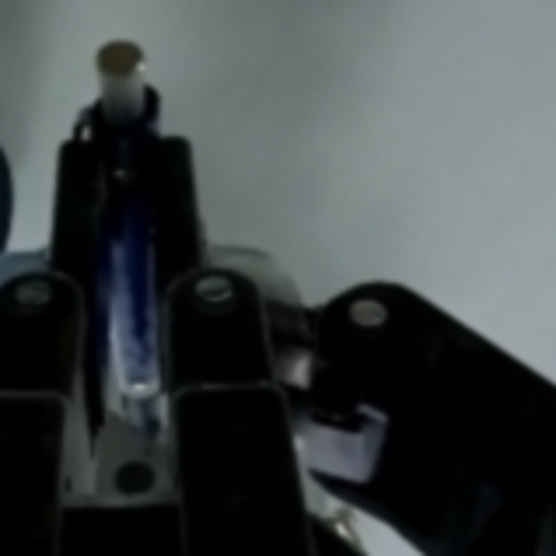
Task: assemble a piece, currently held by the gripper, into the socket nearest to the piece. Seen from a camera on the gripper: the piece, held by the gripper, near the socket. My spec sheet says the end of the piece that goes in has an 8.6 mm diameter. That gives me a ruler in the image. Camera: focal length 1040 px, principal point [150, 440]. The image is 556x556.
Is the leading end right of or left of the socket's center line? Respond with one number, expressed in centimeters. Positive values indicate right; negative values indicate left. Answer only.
0.45
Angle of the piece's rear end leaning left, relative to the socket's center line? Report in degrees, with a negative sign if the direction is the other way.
-1
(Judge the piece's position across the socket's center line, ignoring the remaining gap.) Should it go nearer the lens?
Yes
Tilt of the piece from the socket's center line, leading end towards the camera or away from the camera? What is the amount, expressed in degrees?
16° away
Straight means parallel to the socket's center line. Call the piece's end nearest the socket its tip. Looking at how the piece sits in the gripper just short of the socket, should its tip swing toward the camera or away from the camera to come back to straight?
Its tip should swing 16° toward the camera.
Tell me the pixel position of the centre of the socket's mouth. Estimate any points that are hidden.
[134, 478]
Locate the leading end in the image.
[148, 454]
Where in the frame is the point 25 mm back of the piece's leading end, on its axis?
[145, 416]
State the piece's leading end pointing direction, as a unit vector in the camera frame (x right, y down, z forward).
[0.03, 0.38, 0.92]
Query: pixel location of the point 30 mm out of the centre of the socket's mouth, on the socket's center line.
[122, 405]
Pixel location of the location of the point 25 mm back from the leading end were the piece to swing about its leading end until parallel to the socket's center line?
[138, 393]
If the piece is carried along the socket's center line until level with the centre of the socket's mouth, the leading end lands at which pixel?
[149, 463]
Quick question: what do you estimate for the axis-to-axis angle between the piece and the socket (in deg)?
16
